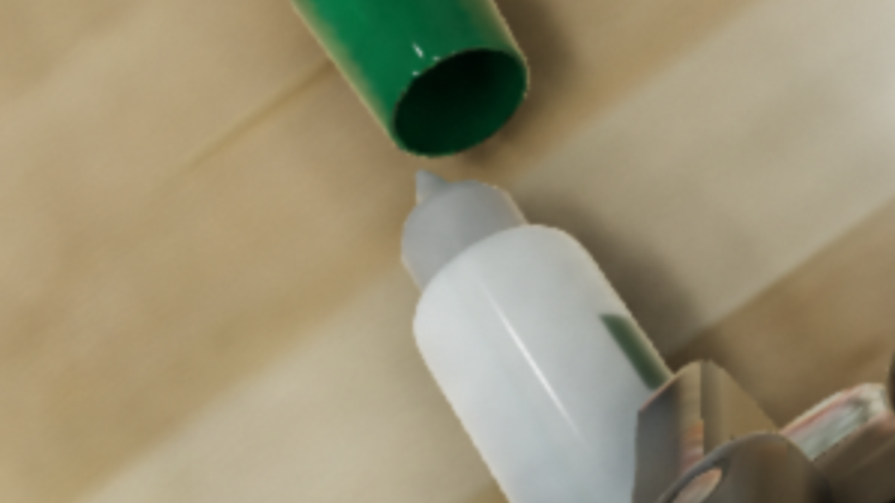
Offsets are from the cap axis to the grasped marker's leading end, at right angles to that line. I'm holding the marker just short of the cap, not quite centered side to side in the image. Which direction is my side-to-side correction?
Rightward.
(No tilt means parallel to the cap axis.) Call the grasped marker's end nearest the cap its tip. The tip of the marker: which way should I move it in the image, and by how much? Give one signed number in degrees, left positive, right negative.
-2°
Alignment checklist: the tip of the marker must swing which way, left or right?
right
